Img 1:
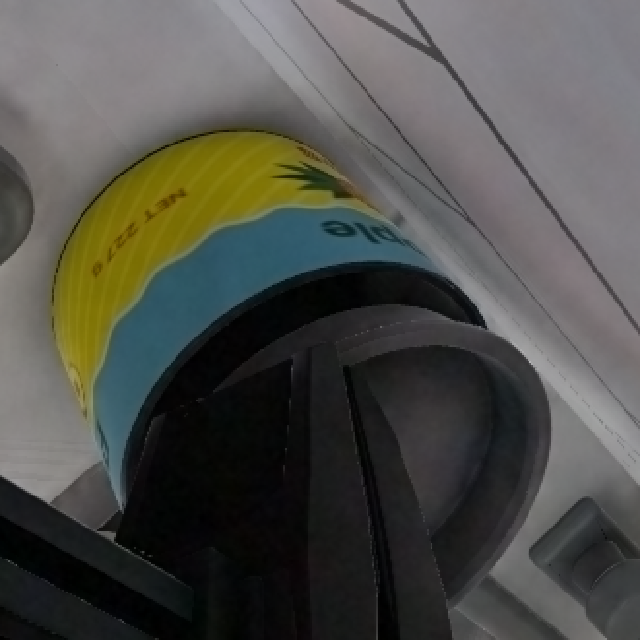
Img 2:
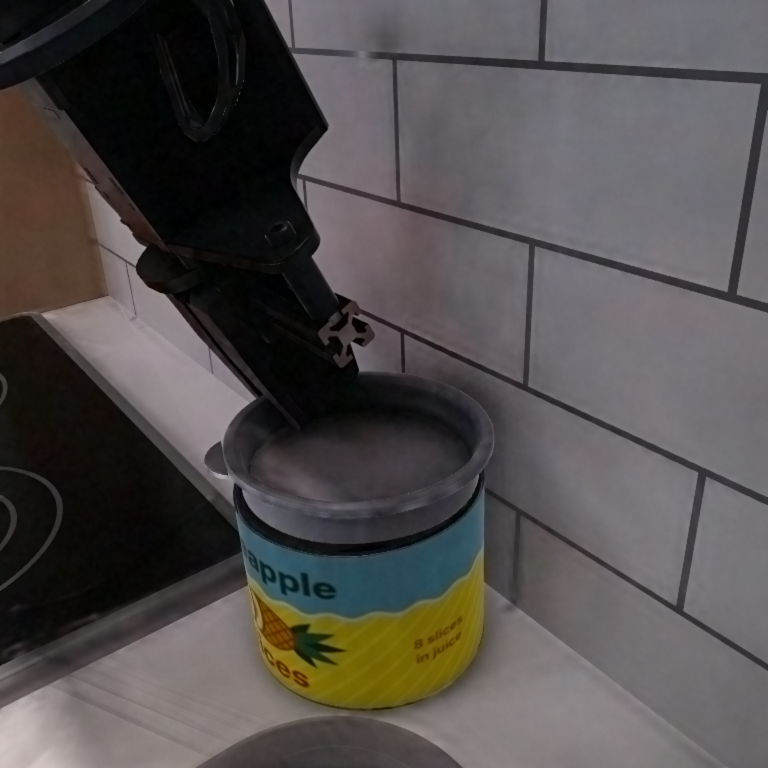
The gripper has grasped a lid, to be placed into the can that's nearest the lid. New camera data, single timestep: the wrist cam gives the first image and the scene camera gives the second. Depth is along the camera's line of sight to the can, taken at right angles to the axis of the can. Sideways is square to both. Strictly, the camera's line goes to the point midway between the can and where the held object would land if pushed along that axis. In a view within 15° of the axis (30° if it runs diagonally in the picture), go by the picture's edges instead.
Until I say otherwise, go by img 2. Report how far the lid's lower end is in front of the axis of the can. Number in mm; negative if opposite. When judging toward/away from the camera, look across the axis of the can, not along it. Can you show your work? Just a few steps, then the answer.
Img 2: leading end at (360, 470), can at (358, 476)
Img 1: leading end at (336, 467), can at (321, 437)
Let g be the gap along the axis, d the offset away from img 2's camera, and s the offset to the right in img 2
s ≈ 0.6 mm
In img 2 it looks 1.2 mm out along the axis: 0.83 g + 0.56 d = 1.2
In img 1 it looks 5.0 mm out along the axis: 0.73 g - 0.64 d + 0.24 s = 5.0
Solving: g = 3.7 mm, d = -3.4 mm
So: 3.4
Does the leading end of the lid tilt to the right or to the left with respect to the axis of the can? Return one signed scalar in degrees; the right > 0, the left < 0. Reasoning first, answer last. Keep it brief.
Leading end at (360, 470)
10 mm back along its center line: (358, 436)
If it were straight, that would be at (357, 436)
The difference has a component of 1.0 px to the right
At about 4.08 px/mm, that's 1.0 / 4.08 = 0.2 mm
Its back end leans asin(0.2 / 10) = 1° that way, so its leading end points to the left
So: -1
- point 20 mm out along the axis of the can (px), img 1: (379, 524)
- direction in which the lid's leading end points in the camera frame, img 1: [-0.46, -0.42, 0.79]
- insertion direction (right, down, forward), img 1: [-0.44, -0.43, 0.79]
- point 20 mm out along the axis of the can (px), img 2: (353, 408)
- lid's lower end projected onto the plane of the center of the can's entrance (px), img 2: (361, 483)
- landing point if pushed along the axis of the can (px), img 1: (326, 452)
